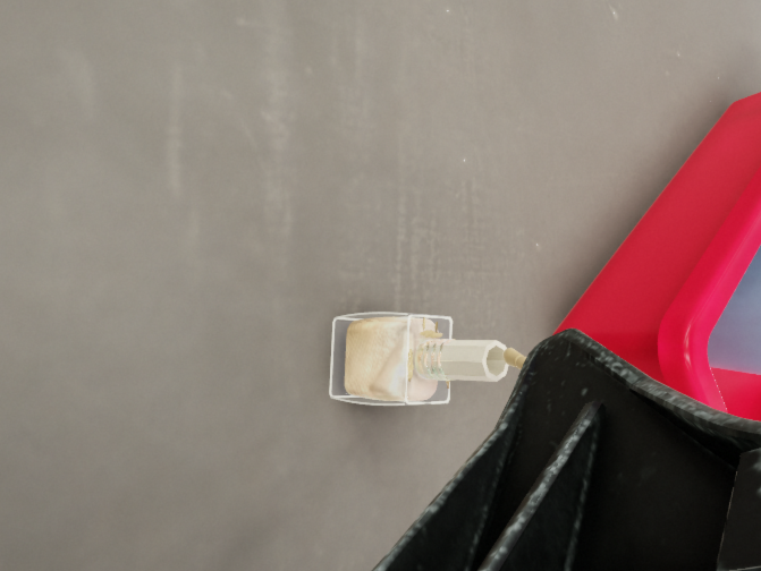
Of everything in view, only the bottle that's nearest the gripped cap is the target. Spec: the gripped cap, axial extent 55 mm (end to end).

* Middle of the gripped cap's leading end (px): x=505, y=353
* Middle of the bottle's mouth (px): x=496, y=360
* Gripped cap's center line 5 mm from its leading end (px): x=513, y=358
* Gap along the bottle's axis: 3.2 mm
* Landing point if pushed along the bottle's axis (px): x=496, y=353
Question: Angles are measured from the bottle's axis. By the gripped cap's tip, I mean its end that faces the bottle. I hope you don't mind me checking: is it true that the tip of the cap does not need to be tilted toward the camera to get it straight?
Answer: No
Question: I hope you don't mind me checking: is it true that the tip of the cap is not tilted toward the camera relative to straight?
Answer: Yes
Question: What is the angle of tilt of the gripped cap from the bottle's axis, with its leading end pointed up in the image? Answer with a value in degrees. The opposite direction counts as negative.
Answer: 12.5
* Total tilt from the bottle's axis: 26.6°
